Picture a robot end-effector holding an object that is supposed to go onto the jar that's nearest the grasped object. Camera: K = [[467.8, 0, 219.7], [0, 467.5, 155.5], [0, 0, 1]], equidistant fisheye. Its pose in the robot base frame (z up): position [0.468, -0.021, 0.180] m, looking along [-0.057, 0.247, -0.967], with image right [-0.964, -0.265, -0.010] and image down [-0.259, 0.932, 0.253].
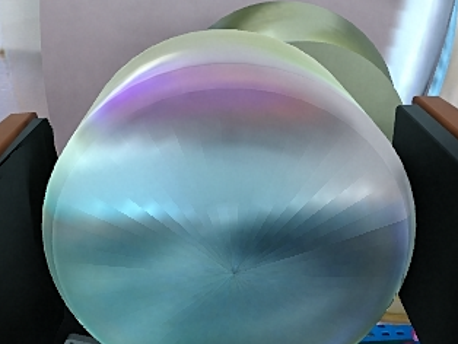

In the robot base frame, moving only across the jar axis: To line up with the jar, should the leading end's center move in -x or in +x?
-x
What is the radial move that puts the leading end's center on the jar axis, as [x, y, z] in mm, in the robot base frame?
[-13.5, -7.6, 0.0]
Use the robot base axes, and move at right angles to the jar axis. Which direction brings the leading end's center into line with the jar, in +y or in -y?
-y
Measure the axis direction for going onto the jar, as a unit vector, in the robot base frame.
[0.00, 0.00, -1.00]
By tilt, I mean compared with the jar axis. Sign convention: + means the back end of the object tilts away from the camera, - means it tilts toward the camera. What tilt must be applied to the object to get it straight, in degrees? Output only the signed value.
-9
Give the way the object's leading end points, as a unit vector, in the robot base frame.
[0.07, -0.14, -0.99]
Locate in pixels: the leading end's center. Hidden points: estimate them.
(225, 184)
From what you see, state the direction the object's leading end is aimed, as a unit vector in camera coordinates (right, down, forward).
[-0.02, -0.40, 0.92]
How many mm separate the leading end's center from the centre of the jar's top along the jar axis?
10.2 mm
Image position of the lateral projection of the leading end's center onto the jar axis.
(321, 162)
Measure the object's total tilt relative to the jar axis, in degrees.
9
